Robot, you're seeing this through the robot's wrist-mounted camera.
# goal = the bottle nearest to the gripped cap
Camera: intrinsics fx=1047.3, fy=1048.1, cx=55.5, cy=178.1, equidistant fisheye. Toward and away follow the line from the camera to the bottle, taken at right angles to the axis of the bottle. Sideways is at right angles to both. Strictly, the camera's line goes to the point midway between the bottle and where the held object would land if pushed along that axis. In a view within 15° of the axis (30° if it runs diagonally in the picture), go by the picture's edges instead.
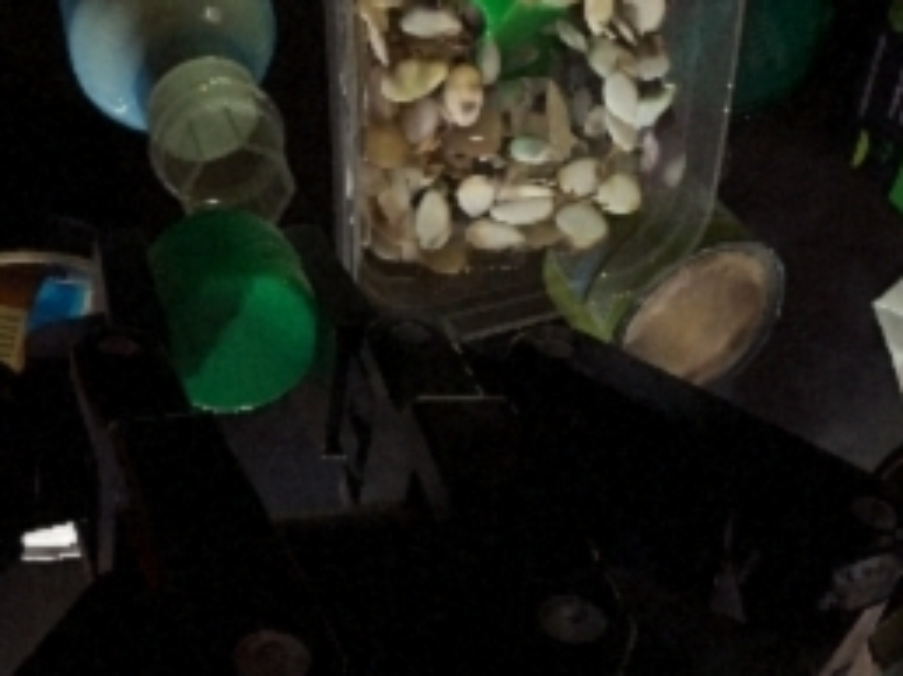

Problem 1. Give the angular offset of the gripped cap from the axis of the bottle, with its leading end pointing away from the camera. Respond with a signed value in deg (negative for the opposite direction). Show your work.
If it were straight, the gripped cap would be seen about 39° from end-on
It's seen about 32° from end-on
Its tail end leans 39 - 32 = 7° closer to the camera, so its leading end points farther from the camera
Answer: 7
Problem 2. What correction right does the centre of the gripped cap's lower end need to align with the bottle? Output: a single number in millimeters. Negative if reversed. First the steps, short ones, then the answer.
Leading end at (216, 279), bottle at (238, 193)
Gap along the axis ≈ 21.4 mm
Pushed straight on, it lands at (192, 205)
Its miss has a component of 47.5 px left
Scale that way ≈ 5.76 px/mm
Offset = 47.5 / 5.76 = 8.2 mm
Answer: 8.2
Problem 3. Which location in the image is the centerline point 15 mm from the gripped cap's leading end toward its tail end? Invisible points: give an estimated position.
(234, 331)
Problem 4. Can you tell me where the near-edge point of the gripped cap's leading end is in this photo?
(191, 213)
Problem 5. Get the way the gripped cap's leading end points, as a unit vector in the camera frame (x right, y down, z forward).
[-0.04, -0.41, 0.91]
